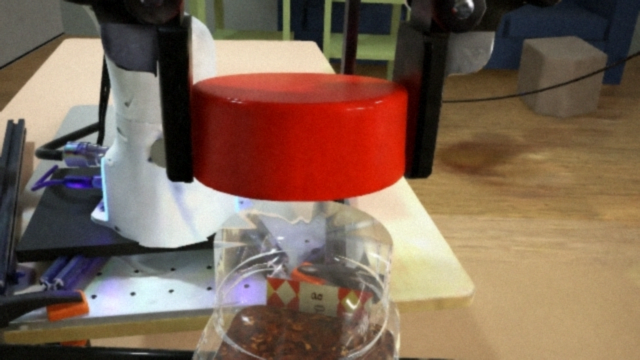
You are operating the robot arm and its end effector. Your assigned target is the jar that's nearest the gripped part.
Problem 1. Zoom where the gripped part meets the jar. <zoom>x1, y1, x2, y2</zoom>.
<zoom>140, 30, 470, 360</zoom>
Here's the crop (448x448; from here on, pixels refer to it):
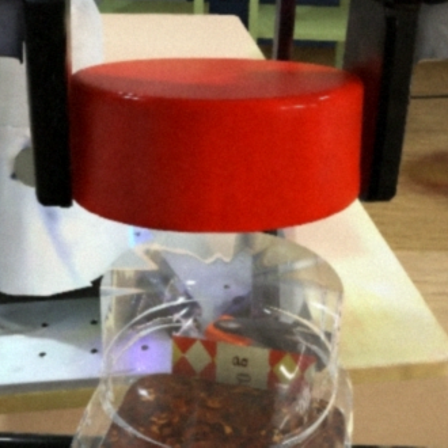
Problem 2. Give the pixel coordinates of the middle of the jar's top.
(222, 284)
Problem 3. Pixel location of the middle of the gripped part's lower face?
(214, 186)
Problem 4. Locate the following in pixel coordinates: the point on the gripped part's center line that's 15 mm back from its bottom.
(215, 111)
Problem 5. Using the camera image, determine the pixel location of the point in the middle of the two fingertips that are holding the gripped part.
(212, 202)
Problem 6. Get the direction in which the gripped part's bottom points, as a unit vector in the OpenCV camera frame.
[-0.02, 0.96, 0.29]
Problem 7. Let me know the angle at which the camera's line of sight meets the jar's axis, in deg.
58.0 degrees
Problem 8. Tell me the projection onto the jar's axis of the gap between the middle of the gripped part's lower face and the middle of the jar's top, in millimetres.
21.5 mm
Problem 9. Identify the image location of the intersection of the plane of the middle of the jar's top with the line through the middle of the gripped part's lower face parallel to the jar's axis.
(213, 280)
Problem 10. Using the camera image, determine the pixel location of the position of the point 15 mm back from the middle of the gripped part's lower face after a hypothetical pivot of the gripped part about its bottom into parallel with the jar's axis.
(216, 114)
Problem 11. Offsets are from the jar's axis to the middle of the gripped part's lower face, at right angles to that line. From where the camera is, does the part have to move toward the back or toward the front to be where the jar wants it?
front
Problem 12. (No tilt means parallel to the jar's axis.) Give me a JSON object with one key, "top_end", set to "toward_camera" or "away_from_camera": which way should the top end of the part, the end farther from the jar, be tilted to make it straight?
{"top_end": "toward_camera"}
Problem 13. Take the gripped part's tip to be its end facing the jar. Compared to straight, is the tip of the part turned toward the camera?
Yes
